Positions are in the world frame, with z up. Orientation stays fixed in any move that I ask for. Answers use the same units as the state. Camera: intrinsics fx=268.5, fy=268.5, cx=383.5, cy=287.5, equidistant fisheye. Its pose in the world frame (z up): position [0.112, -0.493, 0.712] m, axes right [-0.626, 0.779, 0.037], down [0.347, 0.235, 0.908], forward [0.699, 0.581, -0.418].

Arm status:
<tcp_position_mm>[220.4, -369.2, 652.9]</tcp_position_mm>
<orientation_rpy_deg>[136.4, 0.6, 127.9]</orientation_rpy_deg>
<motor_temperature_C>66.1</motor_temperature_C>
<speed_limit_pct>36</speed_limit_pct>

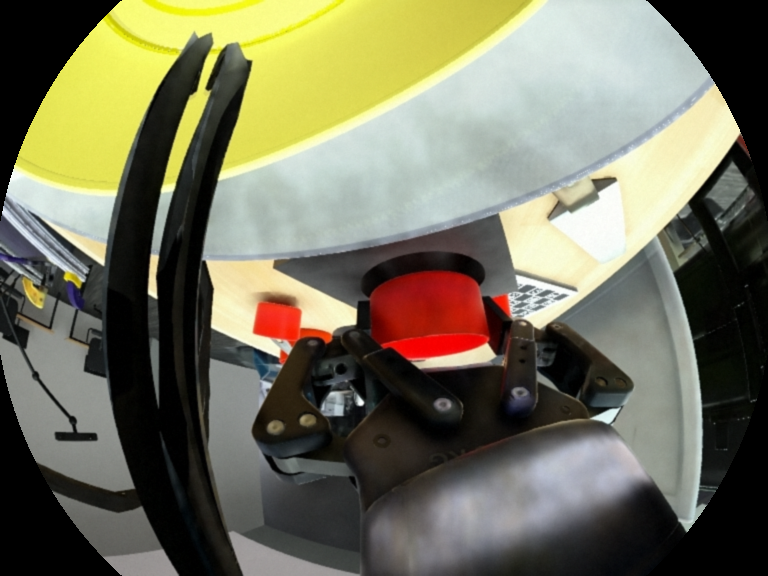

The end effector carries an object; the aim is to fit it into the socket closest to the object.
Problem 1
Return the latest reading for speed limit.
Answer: 36%
